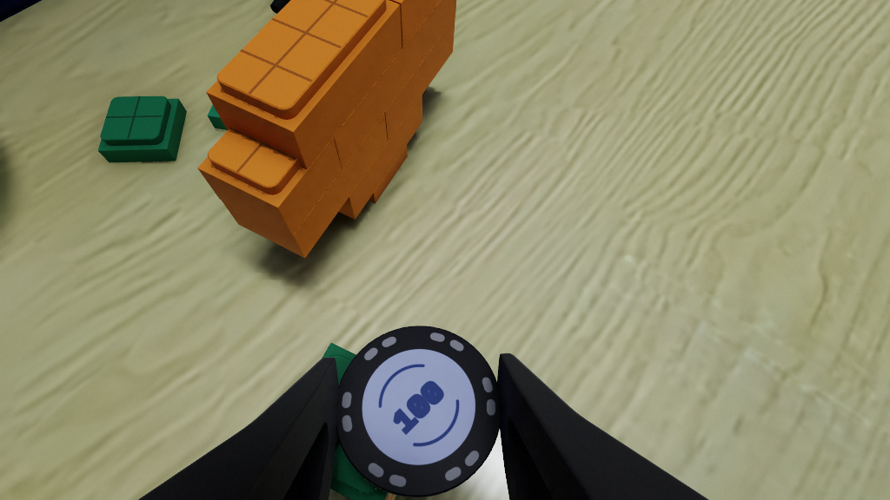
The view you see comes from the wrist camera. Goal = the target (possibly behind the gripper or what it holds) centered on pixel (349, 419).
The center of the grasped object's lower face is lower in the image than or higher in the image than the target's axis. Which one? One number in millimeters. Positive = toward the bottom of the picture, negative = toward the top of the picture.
-2.6
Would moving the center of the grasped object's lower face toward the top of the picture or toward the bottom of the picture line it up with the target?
down
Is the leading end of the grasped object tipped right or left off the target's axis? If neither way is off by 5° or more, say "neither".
neither
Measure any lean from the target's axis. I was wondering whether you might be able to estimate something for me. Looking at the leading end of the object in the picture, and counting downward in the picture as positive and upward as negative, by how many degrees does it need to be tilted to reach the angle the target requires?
-5°
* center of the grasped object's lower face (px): (418, 406)
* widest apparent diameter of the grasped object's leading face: 168 px
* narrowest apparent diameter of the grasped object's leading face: 162 px
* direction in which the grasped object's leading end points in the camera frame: [-0.04, 0.50, 0.86]
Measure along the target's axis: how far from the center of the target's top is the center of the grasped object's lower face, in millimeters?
Unclear from nearly end-on: roughly 0 to 9 mm. A look from the side would settle it.
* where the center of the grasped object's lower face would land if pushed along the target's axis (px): (419, 409)
